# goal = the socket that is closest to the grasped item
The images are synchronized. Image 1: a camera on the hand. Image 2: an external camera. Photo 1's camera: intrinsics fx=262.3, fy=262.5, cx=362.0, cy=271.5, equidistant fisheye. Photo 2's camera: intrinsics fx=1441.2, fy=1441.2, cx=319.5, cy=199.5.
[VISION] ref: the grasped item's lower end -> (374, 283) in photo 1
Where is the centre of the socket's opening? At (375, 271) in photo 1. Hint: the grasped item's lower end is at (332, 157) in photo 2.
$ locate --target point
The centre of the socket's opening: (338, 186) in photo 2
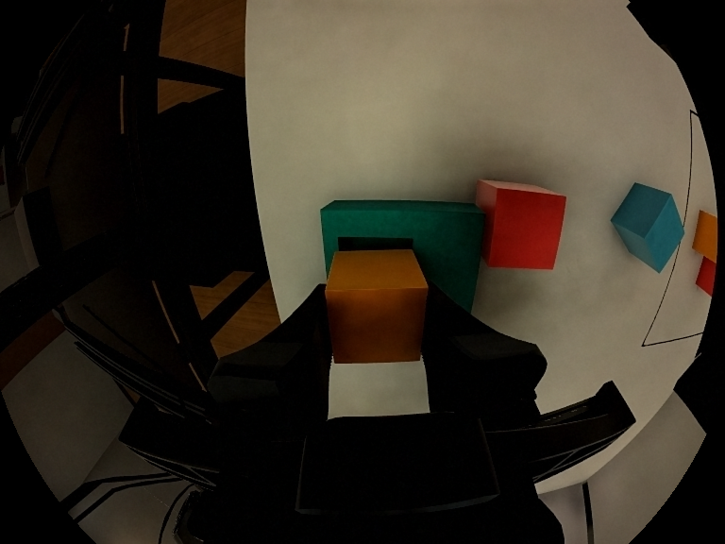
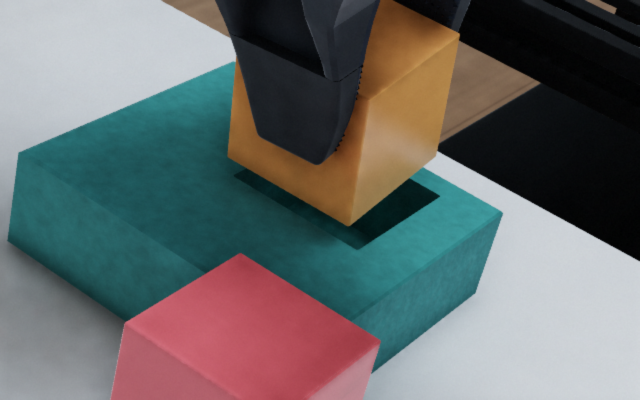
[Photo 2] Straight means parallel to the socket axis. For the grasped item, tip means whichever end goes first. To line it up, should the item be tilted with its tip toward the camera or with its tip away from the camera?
Tilt it 8.0° with its tip toward the camera.
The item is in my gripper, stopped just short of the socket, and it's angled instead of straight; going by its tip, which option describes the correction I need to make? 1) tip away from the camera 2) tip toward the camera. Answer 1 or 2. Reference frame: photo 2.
2
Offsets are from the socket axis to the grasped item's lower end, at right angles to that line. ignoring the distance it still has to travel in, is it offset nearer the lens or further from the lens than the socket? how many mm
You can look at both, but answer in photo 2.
further from the lens, 1.5 mm
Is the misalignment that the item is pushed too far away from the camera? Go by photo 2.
Yes
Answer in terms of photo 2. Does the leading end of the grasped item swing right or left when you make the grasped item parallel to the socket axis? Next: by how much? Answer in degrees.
5.1° left
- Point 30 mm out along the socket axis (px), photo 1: (367, 299)
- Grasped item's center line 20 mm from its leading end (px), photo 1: (375, 304)
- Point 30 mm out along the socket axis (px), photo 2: (364, 89)
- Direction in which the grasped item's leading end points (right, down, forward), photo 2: [-0.11, 0.76, 0.64]
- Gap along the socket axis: 7.2 mm
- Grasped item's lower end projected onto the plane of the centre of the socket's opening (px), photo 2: (326, 179)
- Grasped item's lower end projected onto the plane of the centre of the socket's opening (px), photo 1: (376, 277)
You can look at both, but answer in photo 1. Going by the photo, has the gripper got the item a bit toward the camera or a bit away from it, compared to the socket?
A bit away from the camera, 3.6 mm.
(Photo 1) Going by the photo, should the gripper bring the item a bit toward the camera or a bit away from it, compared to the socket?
A bit toward the camera, 3.6 mm.
